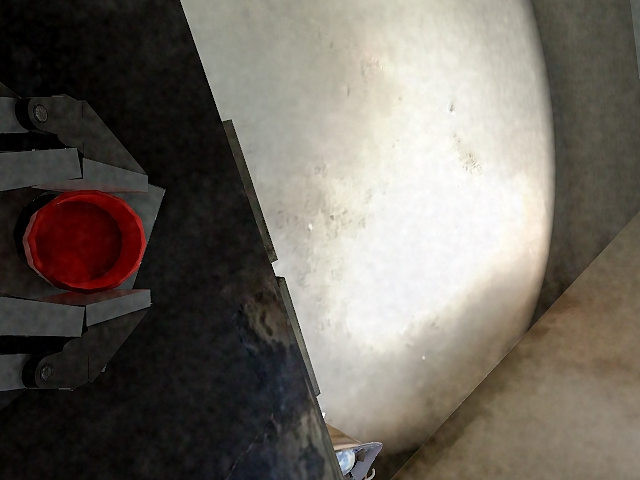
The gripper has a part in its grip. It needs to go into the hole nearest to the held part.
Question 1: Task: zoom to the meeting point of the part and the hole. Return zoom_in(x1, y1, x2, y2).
zoom_in(0, 130, 210, 340)
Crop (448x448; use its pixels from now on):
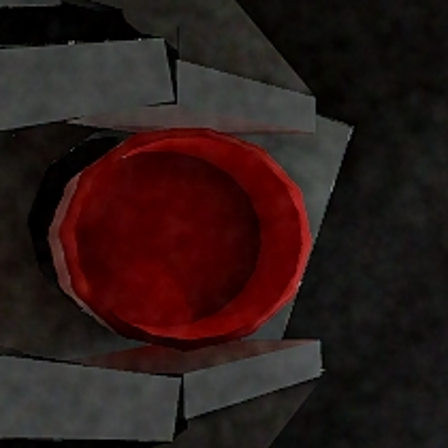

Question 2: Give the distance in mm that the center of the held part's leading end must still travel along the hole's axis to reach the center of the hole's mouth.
Hard to tell when looking along the axis: probably 0 to 12 mm. A side view would help.

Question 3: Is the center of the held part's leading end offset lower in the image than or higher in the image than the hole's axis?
Lower

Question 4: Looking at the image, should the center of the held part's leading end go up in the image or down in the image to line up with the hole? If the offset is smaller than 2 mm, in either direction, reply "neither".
Up

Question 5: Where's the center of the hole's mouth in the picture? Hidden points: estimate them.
(152, 225)

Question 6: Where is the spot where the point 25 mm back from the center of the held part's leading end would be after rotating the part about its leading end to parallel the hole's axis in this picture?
(193, 240)

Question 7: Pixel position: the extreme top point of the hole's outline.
(152, 124)

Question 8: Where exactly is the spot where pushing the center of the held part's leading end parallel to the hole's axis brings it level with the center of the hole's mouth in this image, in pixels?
(163, 239)

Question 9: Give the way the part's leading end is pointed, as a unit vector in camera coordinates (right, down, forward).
[-0.62, 0.01, 0.79]

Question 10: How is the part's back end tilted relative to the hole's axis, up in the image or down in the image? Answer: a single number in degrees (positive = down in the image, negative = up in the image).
-0.5

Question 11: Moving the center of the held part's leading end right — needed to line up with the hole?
No

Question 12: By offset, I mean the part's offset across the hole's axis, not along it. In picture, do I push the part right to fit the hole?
No

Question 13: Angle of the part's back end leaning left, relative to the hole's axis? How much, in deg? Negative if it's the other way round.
0.1

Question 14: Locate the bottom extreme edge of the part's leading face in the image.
(166, 338)

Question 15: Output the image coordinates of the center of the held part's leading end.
(166, 239)
